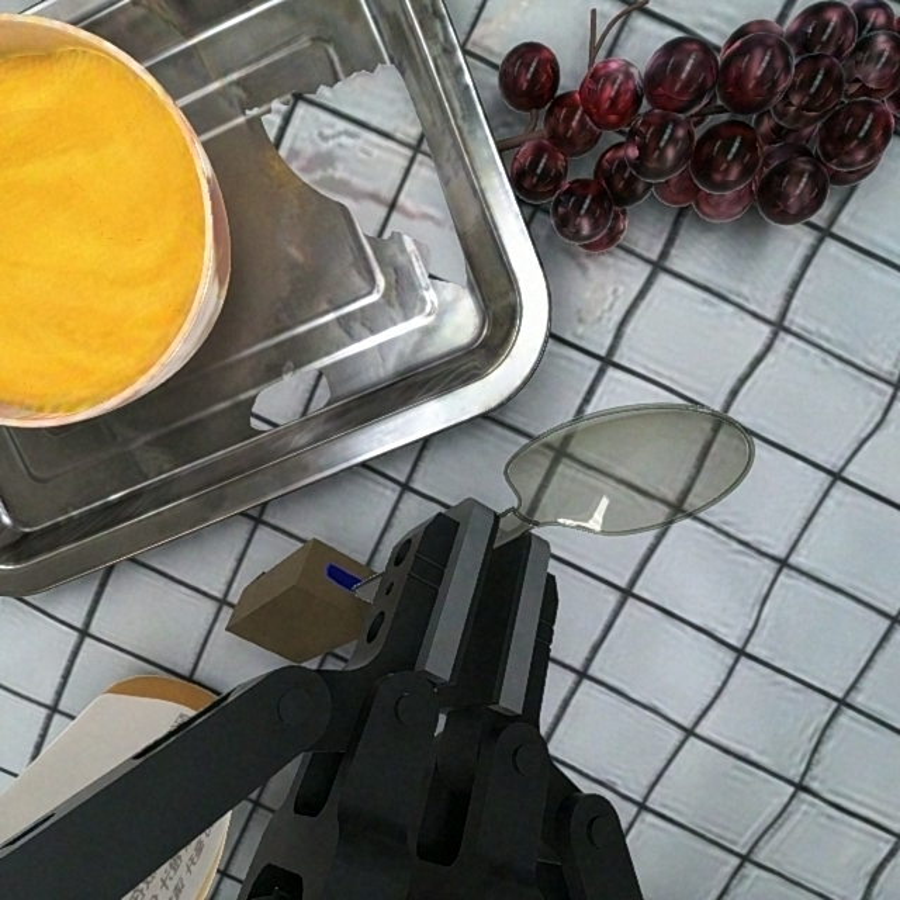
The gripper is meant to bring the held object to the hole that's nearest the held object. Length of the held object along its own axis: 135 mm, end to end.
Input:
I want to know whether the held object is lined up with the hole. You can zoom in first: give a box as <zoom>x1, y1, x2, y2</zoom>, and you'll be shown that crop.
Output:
<zoom>300, 520, 450, 670</zoom>
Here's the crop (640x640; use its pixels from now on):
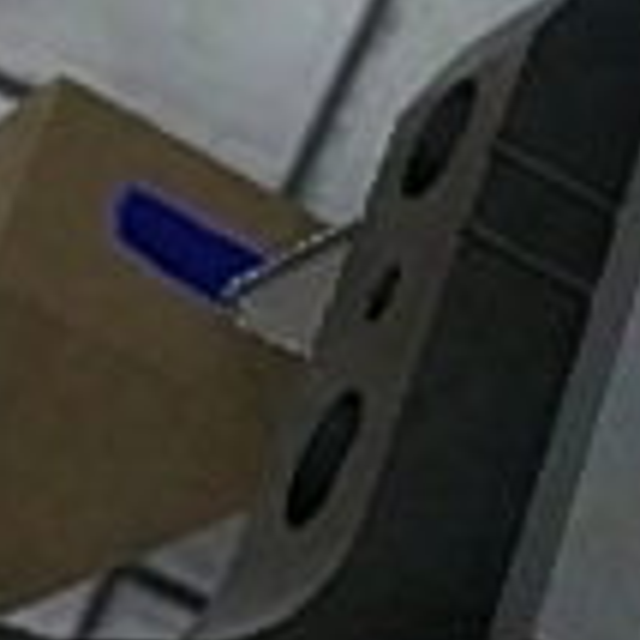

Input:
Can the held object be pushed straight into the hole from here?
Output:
No. Tilt the held object's rear end 9 degrees further from the camera, pivoting on its leading end. Move the held object 7.2 mm toward the top of the picture and 1.8 mm nearer to the camera. Then push it straight in.

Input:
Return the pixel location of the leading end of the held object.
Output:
(268,333)

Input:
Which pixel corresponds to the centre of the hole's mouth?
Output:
(199,257)

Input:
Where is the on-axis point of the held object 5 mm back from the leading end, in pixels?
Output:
(295,319)

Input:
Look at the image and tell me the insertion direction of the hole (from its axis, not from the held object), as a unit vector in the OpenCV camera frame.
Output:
[-0.60, 0.43, 0.68]

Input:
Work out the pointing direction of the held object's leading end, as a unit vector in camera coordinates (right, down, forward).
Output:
[-0.49, 0.38, 0.78]

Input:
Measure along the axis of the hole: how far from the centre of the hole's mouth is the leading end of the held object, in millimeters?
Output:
0.7 mm

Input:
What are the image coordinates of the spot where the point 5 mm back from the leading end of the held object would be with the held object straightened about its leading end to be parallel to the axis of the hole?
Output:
(303,314)

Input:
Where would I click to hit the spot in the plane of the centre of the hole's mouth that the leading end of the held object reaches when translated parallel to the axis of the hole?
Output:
(263,336)
